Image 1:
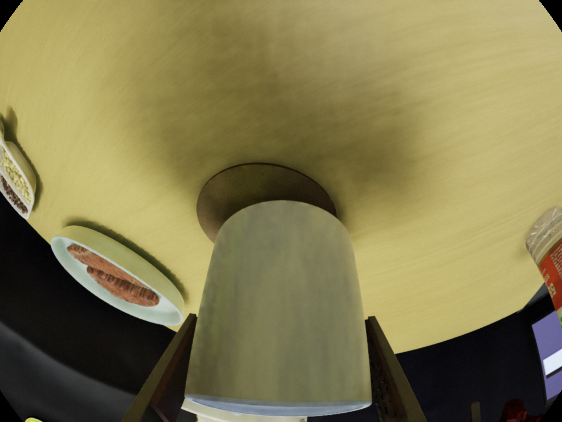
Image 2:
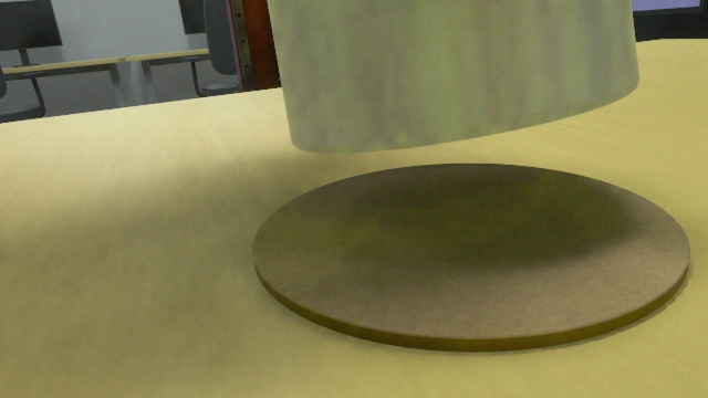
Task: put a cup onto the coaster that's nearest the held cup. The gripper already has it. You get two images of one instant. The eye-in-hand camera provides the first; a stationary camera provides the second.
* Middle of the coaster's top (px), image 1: (264, 226)
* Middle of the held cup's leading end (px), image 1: (283, 256)
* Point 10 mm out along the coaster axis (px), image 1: (262, 237)
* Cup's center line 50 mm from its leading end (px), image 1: (280, 330)
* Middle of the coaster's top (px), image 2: (451, 217)
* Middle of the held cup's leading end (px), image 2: (452, 114)
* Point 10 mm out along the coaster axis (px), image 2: (451, 179)
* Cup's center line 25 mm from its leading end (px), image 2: (438, 16)
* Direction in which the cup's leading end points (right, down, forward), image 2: [0.19, 0.95, 0.25]
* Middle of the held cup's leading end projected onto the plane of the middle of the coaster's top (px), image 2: (454, 197)
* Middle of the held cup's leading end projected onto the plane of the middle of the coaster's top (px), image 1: (286, 229)
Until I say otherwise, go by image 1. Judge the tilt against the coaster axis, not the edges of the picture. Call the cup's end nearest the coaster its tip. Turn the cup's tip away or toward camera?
toward
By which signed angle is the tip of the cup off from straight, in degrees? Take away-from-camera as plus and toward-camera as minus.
+7°
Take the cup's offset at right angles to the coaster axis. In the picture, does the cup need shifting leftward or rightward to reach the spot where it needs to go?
It needs shifting leftward.
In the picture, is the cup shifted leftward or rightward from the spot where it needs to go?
It's shifted rightward.
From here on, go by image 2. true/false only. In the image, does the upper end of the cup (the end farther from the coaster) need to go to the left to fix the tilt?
false
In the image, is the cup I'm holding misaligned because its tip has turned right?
Yes
